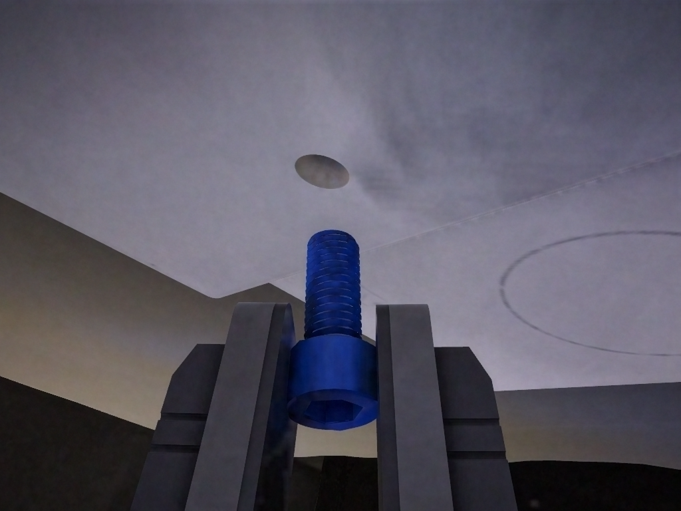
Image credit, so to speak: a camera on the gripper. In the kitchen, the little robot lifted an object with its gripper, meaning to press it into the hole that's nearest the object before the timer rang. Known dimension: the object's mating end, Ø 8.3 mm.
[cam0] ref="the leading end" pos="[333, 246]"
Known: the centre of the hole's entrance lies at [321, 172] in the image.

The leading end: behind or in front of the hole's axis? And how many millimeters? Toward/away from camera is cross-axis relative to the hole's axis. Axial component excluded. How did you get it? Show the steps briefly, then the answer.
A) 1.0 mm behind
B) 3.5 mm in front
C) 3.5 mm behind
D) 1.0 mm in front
Leading end at [333, 246], hole at [321, 172]
Gap along the axis ≈ 10.5 mm
Pushed straight in, it lands at [348, 192]
Its miss has a component of 11.6 px away from the viewer
Scale that way ≈ 3.29 px/mm
Offset = 11.6 / 3.29 = 3.5 mm
Final answer: C
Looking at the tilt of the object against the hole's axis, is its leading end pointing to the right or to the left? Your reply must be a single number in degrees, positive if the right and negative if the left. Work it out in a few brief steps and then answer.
Leading end at [333, 246]
20 mm back along its center line: [333, 355]
If it were straight, that would be at [300, 363]
The difference has a component of 28.2 px to the right
At about 6.98 px/mm, that's 28.2 / 6.98 = 4.0 mm
Its back end leans asin(4.0 / 20) = 12° that way, so its leading end points to the left
Final answer: -12
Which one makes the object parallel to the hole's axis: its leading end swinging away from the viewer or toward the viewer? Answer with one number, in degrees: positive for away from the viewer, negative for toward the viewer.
-14
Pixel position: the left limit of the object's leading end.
[307, 242]
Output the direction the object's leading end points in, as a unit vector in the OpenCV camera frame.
[-0.01, -0.78, 0.63]
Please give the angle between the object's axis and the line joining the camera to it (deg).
50
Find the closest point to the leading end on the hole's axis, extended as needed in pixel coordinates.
[305, 227]
